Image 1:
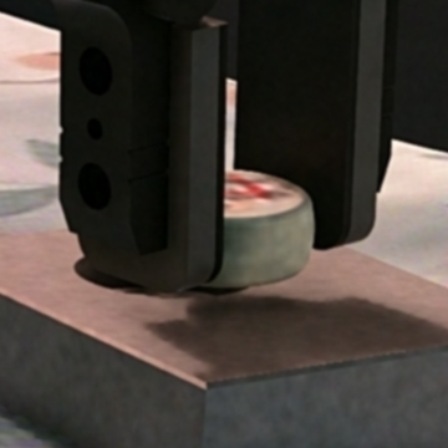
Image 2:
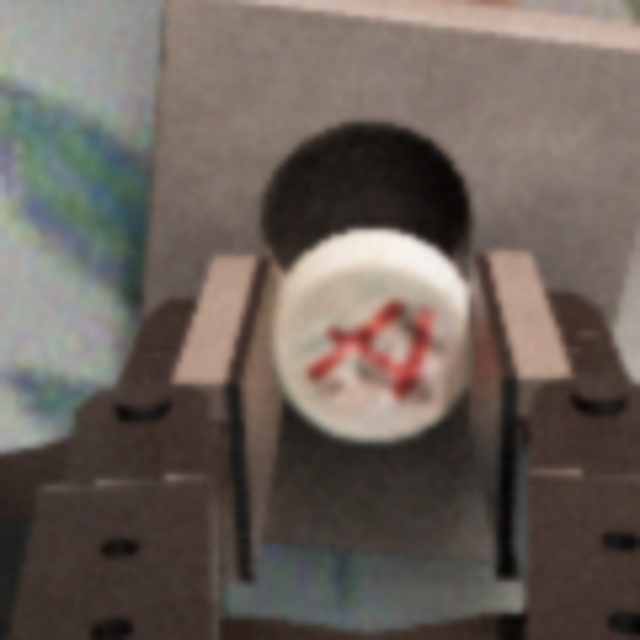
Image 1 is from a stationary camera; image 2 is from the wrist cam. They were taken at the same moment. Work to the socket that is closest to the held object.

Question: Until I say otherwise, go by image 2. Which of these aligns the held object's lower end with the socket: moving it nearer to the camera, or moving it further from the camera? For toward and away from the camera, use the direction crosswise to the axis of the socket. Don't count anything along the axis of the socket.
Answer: Nearer

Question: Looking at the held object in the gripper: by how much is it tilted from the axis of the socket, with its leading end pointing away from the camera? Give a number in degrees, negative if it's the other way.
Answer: -1
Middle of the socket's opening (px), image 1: [165, 272]
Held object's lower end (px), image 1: [223, 262]
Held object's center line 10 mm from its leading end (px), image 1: [226, 193]
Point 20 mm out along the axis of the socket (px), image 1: [174, 134]
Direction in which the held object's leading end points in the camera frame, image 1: [-0.06, 0.95, 0.30]
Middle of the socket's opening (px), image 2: [366, 226]
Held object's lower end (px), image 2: [373, 319]
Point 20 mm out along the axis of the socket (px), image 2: [374, 286]
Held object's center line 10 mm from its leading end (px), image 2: [373, 355]
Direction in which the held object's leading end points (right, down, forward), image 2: [0.00, -0.41, 0.91]
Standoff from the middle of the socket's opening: 4 mm
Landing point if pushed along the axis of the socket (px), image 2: [371, 307]
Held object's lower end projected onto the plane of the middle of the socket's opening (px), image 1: [221, 289]

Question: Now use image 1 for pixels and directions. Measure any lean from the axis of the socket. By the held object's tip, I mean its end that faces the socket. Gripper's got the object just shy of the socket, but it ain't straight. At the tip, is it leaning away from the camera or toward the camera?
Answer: Away

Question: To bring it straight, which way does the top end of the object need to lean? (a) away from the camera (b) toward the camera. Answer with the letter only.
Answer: a

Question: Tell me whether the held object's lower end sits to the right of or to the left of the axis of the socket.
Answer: Right

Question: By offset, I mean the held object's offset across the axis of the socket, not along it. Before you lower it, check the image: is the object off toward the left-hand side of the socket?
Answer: No
